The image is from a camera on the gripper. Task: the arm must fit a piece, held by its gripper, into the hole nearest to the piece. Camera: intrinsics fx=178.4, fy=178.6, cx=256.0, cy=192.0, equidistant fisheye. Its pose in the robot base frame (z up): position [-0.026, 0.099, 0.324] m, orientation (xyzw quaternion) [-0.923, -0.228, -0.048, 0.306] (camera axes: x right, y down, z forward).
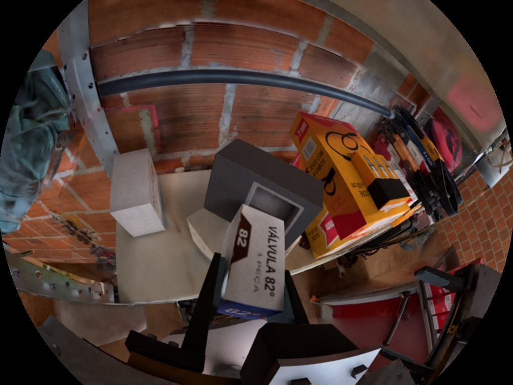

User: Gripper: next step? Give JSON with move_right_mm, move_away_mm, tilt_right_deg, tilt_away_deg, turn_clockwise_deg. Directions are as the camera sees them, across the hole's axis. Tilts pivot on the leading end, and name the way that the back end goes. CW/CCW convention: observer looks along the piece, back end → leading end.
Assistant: {"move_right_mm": 7.1, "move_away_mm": -4.3, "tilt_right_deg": -14, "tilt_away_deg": 0, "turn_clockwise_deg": -7}
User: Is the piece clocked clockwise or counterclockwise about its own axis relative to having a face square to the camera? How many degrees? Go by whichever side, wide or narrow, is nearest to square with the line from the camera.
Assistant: Clockwise, 22°
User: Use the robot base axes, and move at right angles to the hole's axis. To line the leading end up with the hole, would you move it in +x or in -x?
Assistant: +x
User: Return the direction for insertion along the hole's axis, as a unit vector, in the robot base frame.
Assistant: [0.00, 0.96, -0.27]
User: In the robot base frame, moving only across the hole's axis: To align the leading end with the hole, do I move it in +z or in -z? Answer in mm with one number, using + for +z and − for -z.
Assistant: +5
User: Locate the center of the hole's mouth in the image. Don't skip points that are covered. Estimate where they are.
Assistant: [270, 212]
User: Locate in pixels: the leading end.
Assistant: [255, 225]
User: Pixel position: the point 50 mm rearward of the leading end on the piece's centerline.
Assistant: [248, 283]
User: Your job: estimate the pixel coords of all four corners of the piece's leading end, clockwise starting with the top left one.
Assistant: [242, 202], [286, 221], [265, 242], [226, 228]
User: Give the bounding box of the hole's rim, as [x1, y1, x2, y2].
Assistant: [242, 185, 302, 235]
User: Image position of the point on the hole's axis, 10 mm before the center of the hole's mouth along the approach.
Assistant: [266, 220]
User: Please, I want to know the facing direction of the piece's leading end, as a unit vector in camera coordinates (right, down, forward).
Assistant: [0.08, -0.63, 0.78]
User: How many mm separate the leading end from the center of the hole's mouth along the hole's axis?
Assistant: 16 mm
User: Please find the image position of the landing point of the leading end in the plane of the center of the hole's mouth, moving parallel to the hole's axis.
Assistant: [261, 212]
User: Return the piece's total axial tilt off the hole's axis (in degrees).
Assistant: 14°
